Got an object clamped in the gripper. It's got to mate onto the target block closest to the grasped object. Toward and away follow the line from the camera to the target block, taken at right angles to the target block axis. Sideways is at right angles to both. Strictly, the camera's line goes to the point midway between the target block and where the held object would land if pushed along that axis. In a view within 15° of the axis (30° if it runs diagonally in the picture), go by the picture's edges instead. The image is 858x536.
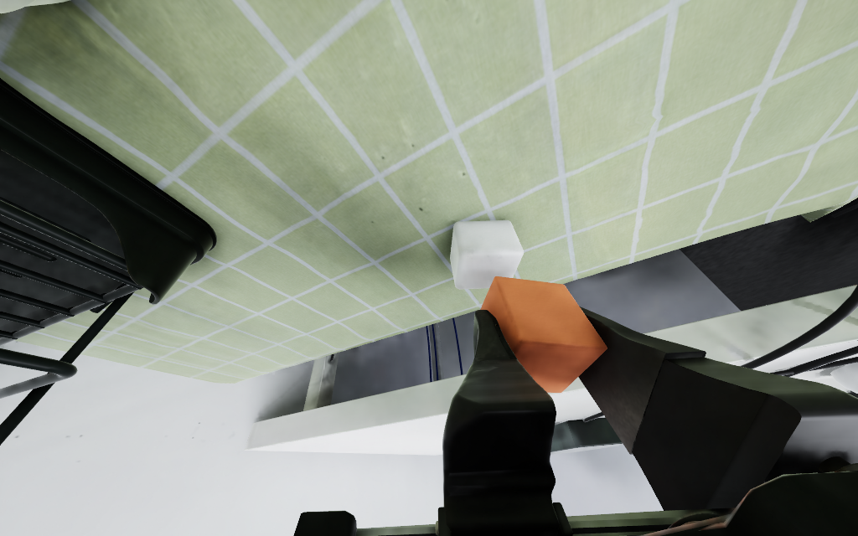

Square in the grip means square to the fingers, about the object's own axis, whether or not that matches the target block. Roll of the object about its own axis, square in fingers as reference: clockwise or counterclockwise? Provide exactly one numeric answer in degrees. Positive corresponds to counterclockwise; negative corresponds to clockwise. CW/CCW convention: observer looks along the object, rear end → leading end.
-11.7

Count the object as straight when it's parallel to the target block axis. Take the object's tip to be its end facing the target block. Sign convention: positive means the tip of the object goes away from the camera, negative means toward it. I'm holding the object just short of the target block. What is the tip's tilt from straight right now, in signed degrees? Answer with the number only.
12.0

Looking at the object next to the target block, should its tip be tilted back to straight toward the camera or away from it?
Its tip should be tilted back toward the camera.

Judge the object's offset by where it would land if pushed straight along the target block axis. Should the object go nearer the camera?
Yes

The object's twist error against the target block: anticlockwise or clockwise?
The twist error is clockwise.

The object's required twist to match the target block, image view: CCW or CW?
CCW
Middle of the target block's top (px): (487, 273)
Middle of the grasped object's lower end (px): (515, 305)
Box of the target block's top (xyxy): [456, 253, 525, 291]
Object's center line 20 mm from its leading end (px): (529, 337)
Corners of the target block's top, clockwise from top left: (462, 255), (525, 253), (509, 288), (456, 291)
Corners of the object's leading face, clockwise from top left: (494, 274), (564, 283), (533, 329), (472, 324)
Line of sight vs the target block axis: 54.0°
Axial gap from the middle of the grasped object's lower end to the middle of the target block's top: 20.1 mm
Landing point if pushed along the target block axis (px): (505, 274)
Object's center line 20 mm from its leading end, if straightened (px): (528, 342)
